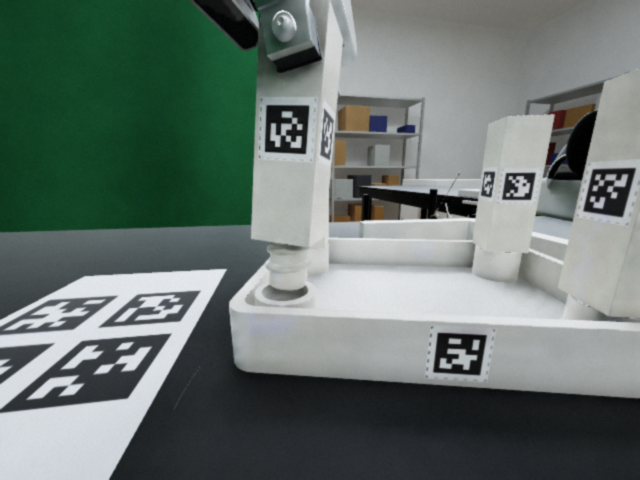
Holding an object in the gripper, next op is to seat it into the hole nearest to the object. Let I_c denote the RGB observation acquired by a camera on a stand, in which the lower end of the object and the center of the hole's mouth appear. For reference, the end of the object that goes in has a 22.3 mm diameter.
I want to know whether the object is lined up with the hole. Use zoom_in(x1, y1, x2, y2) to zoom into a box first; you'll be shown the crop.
zoom_in(190, 110, 400, 320)
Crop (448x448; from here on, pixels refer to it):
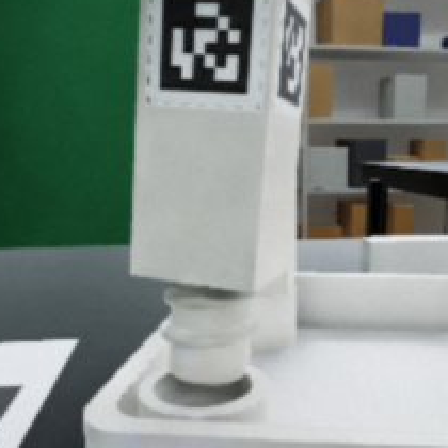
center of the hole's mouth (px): (203, 384)
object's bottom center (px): (207, 370)
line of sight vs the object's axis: 68°
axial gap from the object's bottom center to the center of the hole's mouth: 1 mm
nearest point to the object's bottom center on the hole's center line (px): (203, 379)
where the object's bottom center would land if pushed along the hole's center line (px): (207, 376)
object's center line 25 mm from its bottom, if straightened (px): (204, 276)
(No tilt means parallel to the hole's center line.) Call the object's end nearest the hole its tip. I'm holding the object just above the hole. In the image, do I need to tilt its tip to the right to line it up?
Yes
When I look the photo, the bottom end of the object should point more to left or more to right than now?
right
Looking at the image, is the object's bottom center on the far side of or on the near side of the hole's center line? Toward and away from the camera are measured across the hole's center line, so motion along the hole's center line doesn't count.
far side
